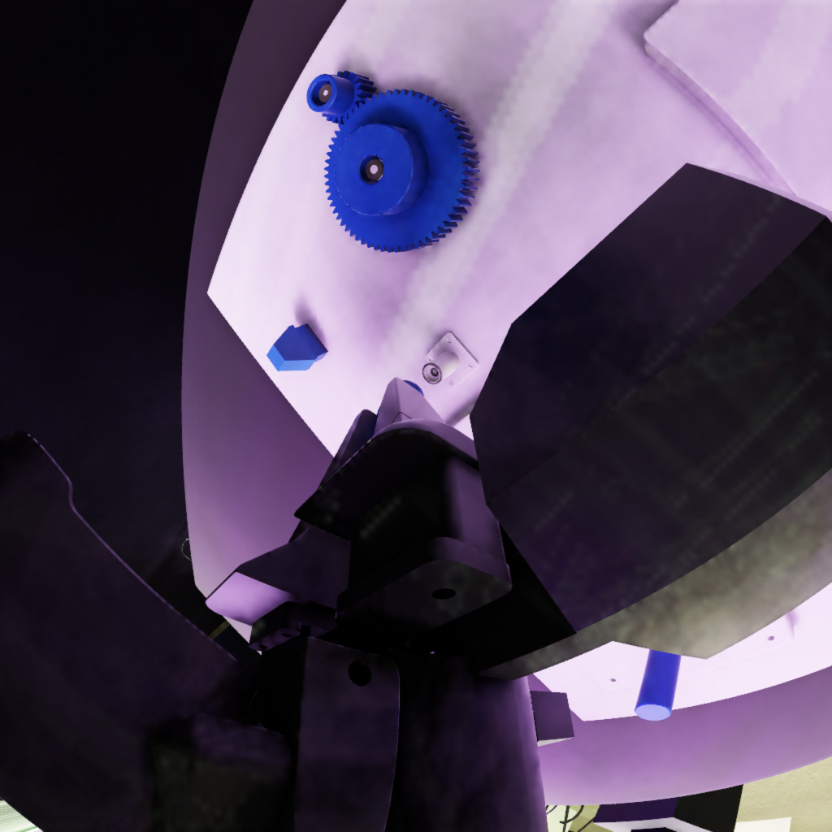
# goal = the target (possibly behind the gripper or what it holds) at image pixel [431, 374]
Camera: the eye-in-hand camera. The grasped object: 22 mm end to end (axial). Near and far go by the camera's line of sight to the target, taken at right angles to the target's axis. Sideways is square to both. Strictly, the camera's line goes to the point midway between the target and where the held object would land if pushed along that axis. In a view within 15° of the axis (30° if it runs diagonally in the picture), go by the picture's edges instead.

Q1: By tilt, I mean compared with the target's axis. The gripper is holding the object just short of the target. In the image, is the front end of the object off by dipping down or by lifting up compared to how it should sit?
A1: up
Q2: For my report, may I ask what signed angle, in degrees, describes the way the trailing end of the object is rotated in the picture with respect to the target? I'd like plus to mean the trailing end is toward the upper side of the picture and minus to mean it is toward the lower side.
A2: -15°
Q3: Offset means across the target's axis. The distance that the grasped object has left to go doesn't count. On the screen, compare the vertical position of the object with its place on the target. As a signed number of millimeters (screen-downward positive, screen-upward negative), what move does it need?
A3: -1.5 mm
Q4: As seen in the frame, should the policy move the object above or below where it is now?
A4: Above
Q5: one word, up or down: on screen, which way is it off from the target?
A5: down
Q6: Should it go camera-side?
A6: Yes.
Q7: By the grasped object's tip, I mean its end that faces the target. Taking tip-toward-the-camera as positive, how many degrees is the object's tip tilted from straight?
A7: -17 degrees
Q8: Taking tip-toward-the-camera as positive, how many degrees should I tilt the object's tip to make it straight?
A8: 17 degrees
